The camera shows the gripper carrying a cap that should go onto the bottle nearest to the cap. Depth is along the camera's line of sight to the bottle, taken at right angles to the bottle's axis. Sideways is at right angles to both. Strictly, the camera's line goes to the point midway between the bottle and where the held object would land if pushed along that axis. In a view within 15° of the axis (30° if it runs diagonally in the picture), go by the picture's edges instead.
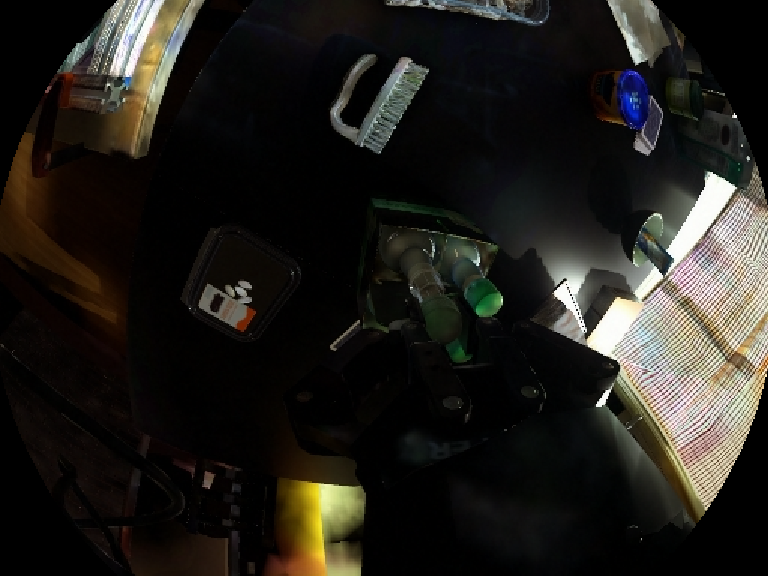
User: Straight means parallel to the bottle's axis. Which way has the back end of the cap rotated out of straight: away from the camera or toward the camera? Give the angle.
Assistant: Toward the camera, 18°

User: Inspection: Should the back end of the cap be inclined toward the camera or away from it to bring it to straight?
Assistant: The back end should be inclined 18° away from the camera.

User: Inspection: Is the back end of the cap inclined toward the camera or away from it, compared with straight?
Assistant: The back end is inclined 18° toward the camera.

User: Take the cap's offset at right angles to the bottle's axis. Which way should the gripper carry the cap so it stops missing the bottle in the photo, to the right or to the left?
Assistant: It should carry it to the right.

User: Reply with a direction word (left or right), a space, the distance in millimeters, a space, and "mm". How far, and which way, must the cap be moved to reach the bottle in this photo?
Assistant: right 2 mm

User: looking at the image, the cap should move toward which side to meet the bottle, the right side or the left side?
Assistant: the right side
